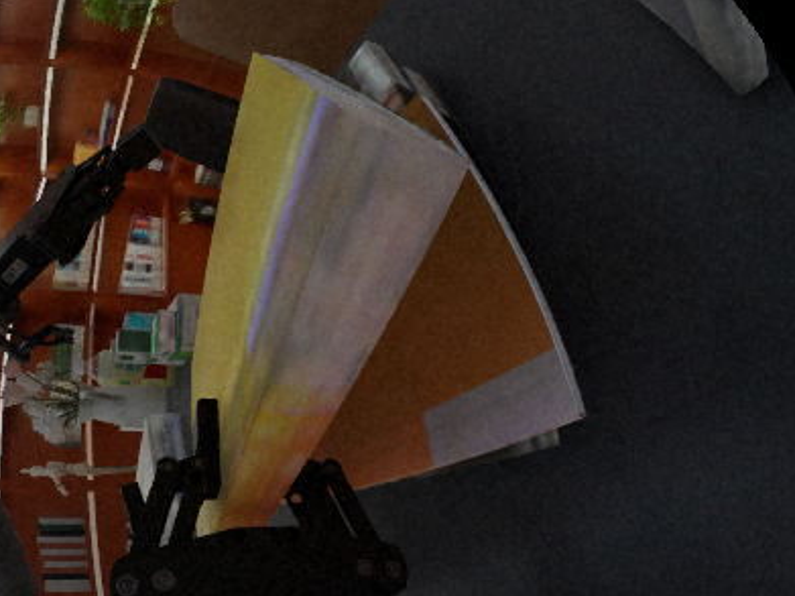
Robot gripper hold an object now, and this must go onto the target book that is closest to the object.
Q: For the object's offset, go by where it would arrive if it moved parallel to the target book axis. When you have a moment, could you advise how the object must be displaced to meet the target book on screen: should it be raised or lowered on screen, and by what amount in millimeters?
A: Lowered, 2.3 mm

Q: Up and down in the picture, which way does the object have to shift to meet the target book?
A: Down

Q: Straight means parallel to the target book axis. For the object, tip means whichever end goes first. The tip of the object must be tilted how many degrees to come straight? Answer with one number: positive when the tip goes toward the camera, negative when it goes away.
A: -10°

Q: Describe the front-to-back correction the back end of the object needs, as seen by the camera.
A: Leaning toward the camera

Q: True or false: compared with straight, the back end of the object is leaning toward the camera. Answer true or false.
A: false

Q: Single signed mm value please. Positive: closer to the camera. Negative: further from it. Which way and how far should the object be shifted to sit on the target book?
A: -14.3
